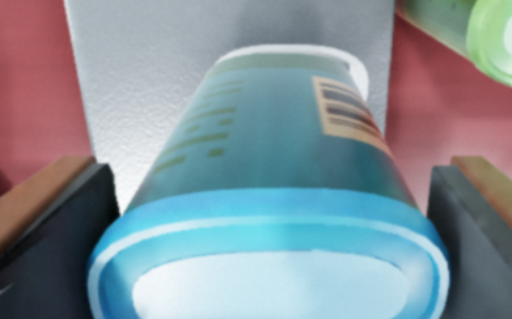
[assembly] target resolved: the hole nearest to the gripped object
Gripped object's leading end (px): (279, 93)
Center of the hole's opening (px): (289, 88)
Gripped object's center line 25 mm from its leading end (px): (278, 127)
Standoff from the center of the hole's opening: 17 mm
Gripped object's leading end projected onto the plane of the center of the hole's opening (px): (280, 76)
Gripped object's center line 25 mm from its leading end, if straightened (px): (278, 128)

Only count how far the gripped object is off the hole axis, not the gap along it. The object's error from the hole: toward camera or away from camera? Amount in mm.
Toward camera, 4 mm.

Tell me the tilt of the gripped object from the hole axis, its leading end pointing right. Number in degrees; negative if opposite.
0
